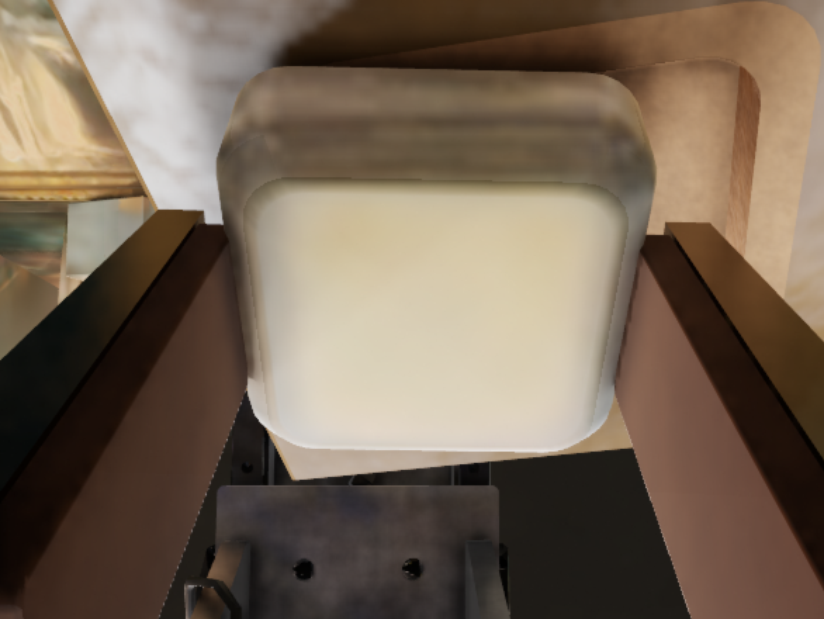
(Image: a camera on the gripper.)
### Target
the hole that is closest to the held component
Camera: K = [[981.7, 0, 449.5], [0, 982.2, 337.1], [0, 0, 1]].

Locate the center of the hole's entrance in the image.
(553, 241)
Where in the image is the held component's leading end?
(434, 236)
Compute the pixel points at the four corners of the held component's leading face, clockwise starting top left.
(227, 56), (649, 68), (594, 375), (266, 368)
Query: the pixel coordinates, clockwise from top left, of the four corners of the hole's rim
(318, 109), (766, 48), (735, 343), (401, 378)
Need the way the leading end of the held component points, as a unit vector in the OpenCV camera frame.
[0.00, -0.66, 0.75]
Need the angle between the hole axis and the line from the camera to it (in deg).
44
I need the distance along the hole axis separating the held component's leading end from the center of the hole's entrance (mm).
3.8
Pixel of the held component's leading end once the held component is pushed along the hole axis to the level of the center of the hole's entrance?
(434, 208)
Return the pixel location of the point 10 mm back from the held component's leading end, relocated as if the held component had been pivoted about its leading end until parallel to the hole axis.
(435, 318)
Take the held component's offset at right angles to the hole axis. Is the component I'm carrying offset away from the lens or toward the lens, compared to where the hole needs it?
It's offset toward the lens.
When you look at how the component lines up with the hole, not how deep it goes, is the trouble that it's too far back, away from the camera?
No
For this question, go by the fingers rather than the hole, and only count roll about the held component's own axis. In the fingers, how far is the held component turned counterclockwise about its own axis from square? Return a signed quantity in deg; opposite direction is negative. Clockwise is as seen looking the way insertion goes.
0
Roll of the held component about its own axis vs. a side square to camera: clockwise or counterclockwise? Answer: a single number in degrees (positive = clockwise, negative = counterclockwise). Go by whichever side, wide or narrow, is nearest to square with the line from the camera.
0
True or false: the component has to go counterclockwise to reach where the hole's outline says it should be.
True.
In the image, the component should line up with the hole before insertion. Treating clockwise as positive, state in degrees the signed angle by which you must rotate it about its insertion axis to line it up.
-11°
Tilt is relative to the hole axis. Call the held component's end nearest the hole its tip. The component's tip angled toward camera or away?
away
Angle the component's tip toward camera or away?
toward
